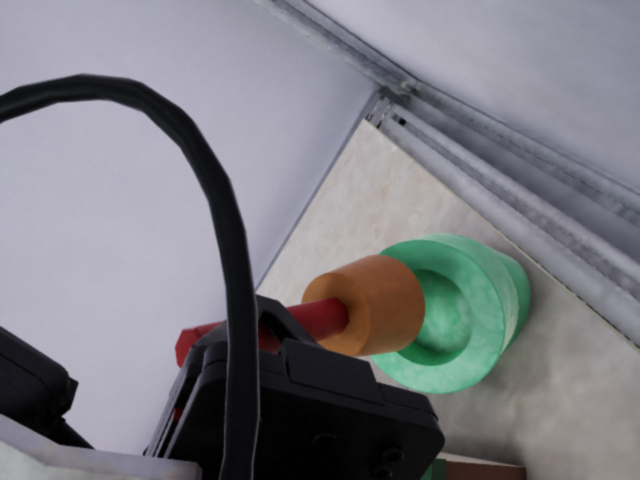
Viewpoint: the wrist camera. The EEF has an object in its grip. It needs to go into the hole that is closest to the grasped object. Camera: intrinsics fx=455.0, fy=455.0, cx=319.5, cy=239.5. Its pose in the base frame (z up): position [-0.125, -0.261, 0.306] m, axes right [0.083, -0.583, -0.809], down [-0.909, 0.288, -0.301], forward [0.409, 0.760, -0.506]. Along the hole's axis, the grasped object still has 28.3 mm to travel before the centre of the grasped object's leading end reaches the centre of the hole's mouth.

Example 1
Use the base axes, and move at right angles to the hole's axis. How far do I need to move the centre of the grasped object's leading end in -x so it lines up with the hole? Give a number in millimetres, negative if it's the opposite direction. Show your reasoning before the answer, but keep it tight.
Move right ≈ 19.5 mm, along [-0.20, -0.87, -0.44]
Move down in the image ≈ 13.5 mm, along [-0.85, 0.38, -0.36]
x: 19.5 × -0.2 + 13.5 × -0.85 = -15.4 mm
Answer: +15.4

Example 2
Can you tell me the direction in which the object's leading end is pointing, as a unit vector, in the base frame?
[0.40, 0.26, -0.88]

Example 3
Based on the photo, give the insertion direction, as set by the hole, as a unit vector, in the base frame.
[0.48, 0.30, -0.82]

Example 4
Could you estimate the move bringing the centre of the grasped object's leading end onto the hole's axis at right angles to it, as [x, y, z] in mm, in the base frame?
[-15.5, -11.9, -13.5]

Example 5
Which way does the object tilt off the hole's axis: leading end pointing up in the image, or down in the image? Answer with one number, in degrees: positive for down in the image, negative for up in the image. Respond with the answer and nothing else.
+5

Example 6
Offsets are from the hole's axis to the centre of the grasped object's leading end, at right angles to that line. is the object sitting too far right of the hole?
no

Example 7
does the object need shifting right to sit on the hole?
yes

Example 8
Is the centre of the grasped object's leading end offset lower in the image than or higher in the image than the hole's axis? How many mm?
higher, 13.5 mm

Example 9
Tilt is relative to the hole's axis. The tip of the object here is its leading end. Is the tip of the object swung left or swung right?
It's swung right.

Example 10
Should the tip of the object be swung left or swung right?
It should be swung left.

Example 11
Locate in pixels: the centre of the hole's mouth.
[422, 317]

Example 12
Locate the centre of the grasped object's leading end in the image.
[379, 303]

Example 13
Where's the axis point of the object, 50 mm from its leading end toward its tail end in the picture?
[335, 315]

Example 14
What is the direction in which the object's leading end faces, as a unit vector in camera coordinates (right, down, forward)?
[0.59, -0.02, 0.80]

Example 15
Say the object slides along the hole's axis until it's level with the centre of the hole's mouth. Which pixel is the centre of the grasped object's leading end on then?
[396, 294]
